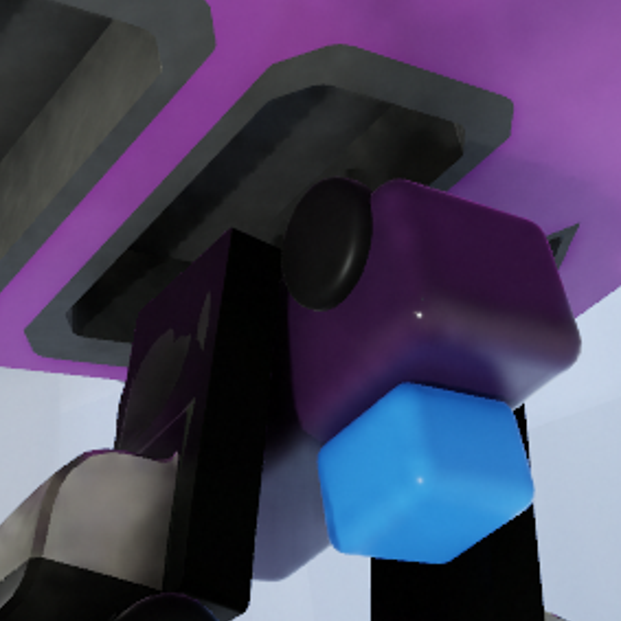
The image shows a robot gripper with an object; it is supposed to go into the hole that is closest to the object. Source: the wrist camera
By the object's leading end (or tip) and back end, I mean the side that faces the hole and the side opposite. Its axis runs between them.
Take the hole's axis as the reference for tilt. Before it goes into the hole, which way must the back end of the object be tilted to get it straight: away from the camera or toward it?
The back end must be tilted 4° away from the camera.

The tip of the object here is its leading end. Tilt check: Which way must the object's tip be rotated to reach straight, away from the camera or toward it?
The tip must be rotated 4° toward the camera.

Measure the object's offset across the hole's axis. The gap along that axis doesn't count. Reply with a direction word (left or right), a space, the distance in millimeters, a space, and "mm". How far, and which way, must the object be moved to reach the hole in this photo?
left 5.7 mm
